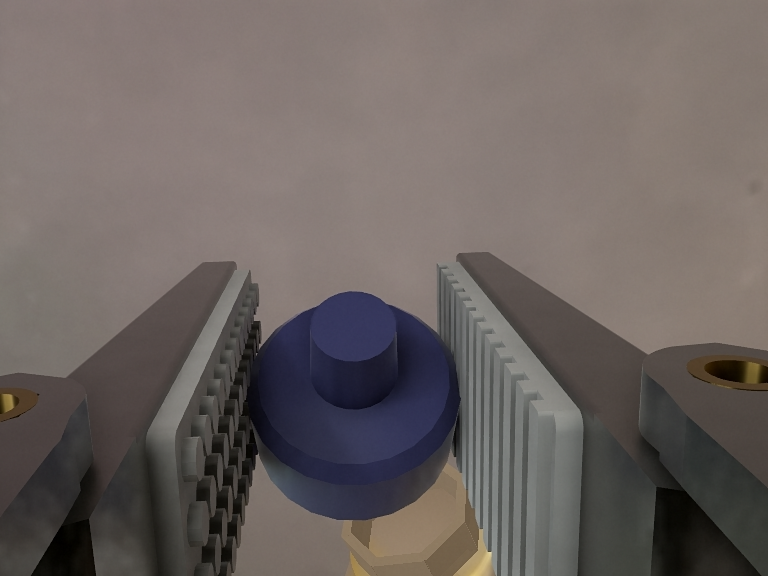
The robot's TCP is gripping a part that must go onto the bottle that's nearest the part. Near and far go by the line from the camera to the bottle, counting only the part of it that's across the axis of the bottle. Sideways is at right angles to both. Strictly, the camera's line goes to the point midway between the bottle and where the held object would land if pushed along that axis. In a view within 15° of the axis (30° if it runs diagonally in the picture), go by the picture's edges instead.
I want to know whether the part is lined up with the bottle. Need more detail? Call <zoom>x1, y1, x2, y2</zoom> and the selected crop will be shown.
<zoom>170, 156, 590, 576</zoom>
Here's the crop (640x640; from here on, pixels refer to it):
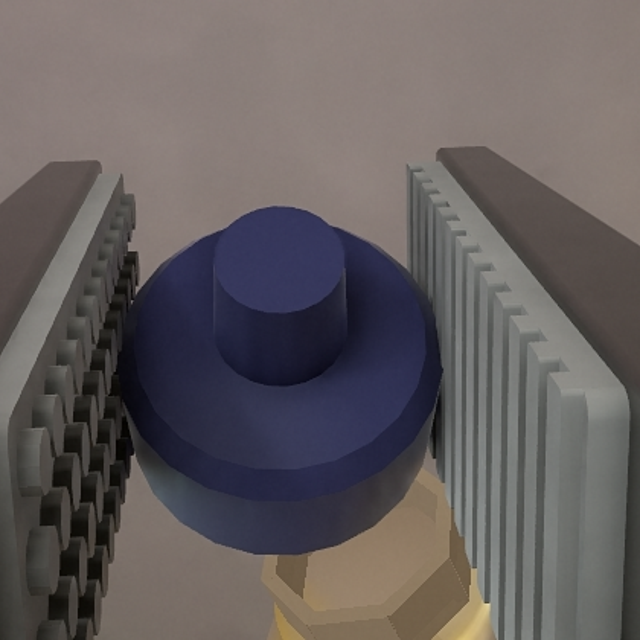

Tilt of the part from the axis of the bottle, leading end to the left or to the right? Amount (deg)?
left, 13°

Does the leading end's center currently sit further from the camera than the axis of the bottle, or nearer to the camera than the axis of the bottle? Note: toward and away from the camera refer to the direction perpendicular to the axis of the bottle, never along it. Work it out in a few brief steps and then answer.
Leading end at (281, 410), bottle at (357, 534)
Gap along the axis ≈ 20.3 mm
Pushed straight on, it lands at (360, 555)
Its miss has a component of 20.2 px nearer to the camera
Scale that way ≈ 8.31 px/mm
Offset = 20.2 / 8.31 = 2.4 mm
So: nearer

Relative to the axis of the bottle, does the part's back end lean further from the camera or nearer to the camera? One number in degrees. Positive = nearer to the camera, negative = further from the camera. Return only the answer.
23

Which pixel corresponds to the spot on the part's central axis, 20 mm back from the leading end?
(279, 274)

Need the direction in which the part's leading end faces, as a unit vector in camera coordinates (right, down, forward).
[-0.02, 0.62, 0.79]

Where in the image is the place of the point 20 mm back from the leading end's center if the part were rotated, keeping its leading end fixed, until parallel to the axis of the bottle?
(184, 230)
